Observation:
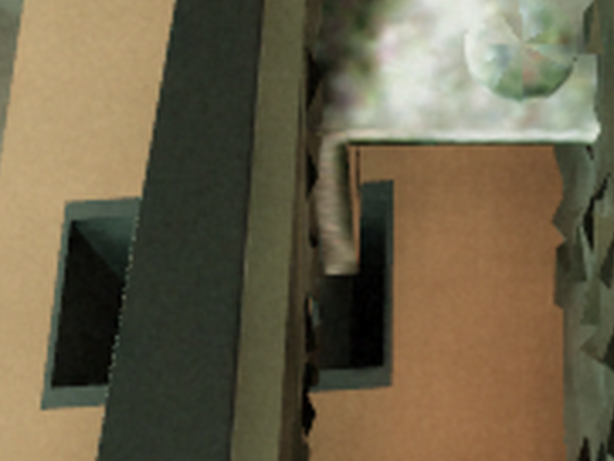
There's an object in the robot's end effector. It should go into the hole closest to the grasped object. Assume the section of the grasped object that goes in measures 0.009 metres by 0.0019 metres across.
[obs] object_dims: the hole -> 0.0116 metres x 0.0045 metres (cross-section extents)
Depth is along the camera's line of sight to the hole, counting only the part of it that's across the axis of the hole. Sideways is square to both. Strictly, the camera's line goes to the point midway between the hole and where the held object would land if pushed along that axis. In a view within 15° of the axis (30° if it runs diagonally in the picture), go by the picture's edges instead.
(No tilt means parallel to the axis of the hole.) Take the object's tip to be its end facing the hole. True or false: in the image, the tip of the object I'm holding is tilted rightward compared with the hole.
False
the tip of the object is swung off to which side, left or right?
left
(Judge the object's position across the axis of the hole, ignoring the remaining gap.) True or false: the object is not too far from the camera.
True
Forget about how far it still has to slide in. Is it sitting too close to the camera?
Yes
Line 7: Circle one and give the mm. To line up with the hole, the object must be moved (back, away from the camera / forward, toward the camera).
Back, away from the camera, 1 mm
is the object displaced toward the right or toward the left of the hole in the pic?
toward the right
